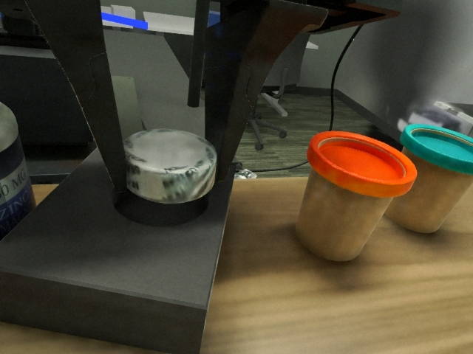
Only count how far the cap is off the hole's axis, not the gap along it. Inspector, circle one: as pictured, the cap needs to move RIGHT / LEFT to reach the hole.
Left

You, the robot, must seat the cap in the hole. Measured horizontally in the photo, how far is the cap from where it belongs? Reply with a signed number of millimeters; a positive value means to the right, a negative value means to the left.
+2.8 mm

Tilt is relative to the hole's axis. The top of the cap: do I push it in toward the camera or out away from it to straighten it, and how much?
In toward the camera, 2 degrees
